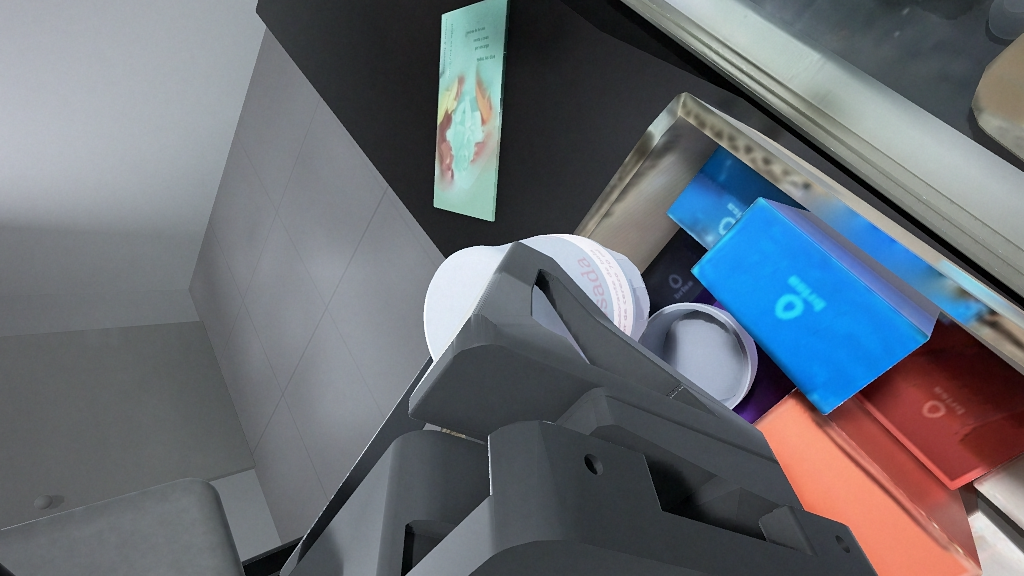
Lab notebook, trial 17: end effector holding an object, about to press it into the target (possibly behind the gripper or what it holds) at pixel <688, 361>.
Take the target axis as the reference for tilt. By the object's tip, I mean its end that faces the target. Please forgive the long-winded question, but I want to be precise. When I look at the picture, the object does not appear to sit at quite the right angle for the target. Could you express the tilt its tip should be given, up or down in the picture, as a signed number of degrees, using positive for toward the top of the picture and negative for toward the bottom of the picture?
-1.9°

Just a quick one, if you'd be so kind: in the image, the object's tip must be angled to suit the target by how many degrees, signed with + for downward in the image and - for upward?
+1.9°

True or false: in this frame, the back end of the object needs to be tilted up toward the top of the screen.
True

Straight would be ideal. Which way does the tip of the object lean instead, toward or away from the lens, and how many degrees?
Away from the lens, 1.8°

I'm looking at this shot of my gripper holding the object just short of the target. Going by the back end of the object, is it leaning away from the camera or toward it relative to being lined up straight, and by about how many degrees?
Toward the camera, 1.8°

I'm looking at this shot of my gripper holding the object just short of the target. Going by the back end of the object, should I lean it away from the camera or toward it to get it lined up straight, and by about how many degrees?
Away from the camera, 1.8°

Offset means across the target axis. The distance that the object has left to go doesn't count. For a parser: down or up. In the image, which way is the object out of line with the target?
up

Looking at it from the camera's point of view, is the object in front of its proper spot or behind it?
behind

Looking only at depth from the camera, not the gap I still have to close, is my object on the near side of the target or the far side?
It's on the far side.

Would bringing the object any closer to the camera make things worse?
No
